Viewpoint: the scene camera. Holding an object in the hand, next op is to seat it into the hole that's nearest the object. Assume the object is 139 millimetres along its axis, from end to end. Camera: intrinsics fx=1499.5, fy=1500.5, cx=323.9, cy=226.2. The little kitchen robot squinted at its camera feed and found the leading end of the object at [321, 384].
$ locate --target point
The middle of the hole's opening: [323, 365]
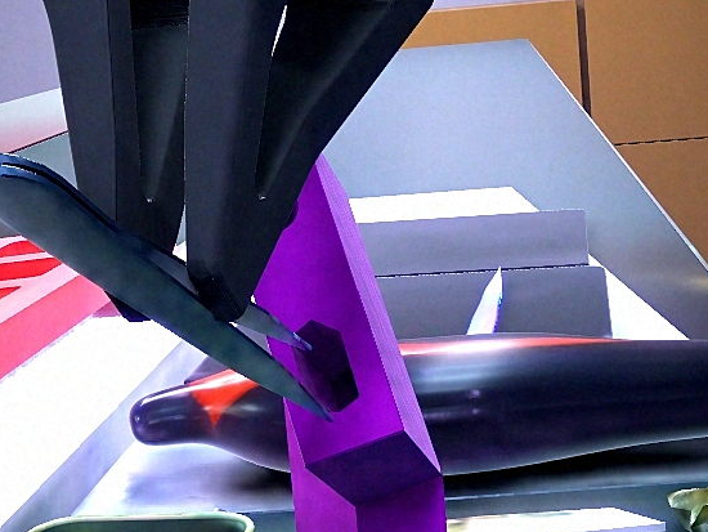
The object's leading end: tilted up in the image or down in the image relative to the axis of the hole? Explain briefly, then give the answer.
Leading end at [321, 384]
50 mm back along its center line: [247, 337]
If it were straight, that would be at [242, 302]
The difference has a component of 34.4 px down in the image
At about 6.61 px/mm, that's 34.4 / 6.61 = 5.2 mm
Its rear end leans asin(5.2 / 50) = 6° that way, so its leading end points up in the image
Final answer: up
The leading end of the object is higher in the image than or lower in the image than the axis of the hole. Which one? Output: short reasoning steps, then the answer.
Leading end at [321, 384], hole at [323, 365]
Gap along the axis ≈ 10.1 mm
Pushed straight in, it lands at [333, 397]
Its miss has a component of 32.0 px down in the image
Scale that way ≈ 5.31 px/mm
Offset = 32.0 / 5.31 = 6.0 mm
Final answer: lower
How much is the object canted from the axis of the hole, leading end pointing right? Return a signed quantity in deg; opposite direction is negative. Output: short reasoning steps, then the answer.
Leading end at [321, 384]
50 mm back along its center line: [247, 337]
If it were straight, that would be at [242, 302]
The difference has a component of 4.3 px right
At about 6.63 px/mm, that's 4.3 / 6.63 = 0.6 mm
Its rear end leans asin(0.6 / 50) = 1° that way, so its leading end points left
Final answer: -1
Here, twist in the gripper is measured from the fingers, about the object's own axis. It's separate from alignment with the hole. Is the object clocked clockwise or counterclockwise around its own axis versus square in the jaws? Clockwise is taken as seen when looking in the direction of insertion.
counterclockwise
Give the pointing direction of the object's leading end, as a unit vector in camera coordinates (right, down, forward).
[0.21, 0.24, 0.95]
